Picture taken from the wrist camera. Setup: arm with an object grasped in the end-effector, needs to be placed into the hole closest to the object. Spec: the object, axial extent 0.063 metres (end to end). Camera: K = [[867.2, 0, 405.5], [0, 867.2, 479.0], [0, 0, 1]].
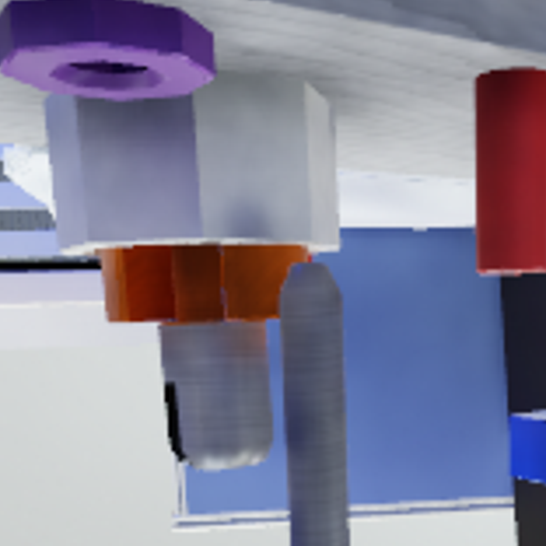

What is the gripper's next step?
Move the object 19 mm left and 8 mm towards the camera. Then slide it straight in.
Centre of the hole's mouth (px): (109, 76)
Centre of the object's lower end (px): (309, 263)
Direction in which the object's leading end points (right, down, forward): [-0.02, -0.98, -0.19]
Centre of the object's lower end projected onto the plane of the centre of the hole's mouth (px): (301, 100)
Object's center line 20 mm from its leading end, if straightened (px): (317, 443)
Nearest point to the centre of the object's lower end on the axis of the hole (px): (125, 262)
